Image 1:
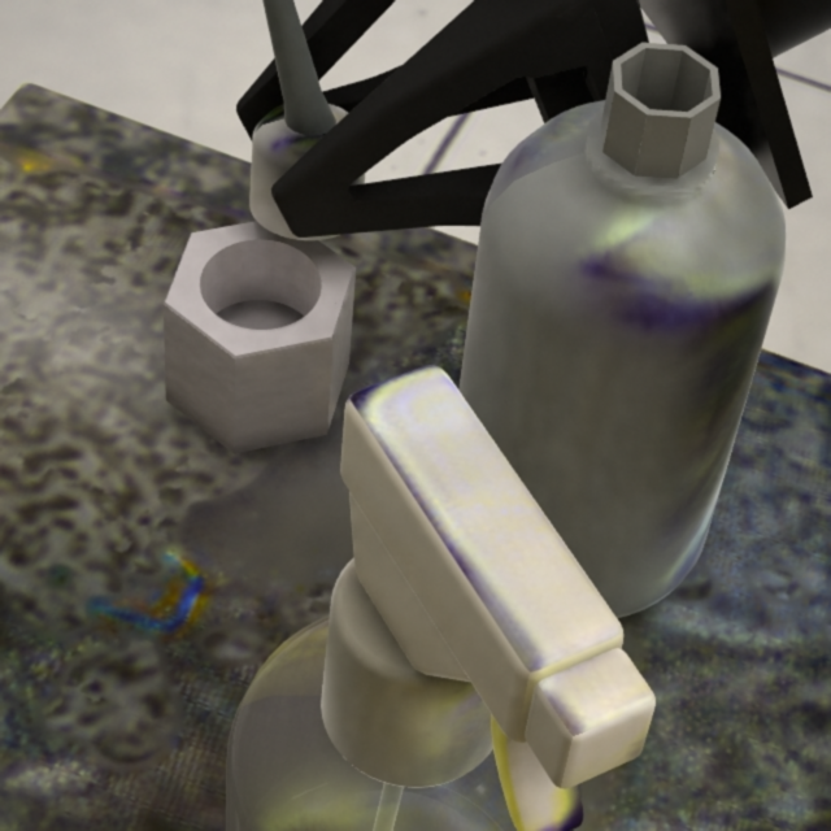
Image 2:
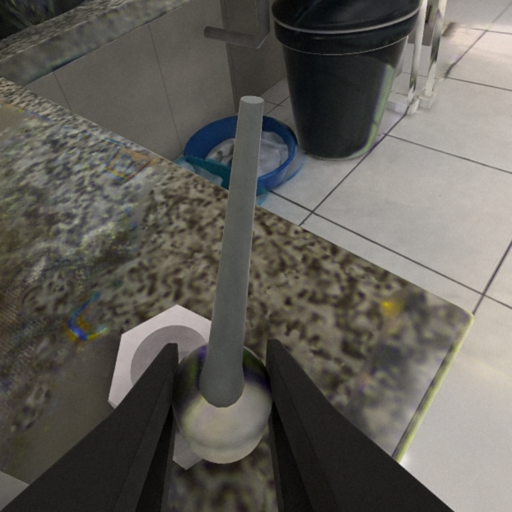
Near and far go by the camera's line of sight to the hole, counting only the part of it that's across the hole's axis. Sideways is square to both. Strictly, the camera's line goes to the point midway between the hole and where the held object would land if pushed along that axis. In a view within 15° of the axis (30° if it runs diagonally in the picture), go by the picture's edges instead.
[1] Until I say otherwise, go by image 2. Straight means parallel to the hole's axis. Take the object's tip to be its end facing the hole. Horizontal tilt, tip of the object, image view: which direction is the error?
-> Left
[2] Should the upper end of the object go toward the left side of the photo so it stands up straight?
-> Yes
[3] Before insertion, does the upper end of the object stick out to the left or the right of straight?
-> right
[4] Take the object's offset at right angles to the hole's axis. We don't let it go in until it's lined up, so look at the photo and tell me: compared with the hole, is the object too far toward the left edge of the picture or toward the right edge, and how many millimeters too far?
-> Toward the right edge, 8 mm
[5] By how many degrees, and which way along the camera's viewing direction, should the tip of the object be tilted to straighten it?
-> 8° toward the camera
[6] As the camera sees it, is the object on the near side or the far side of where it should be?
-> the near side
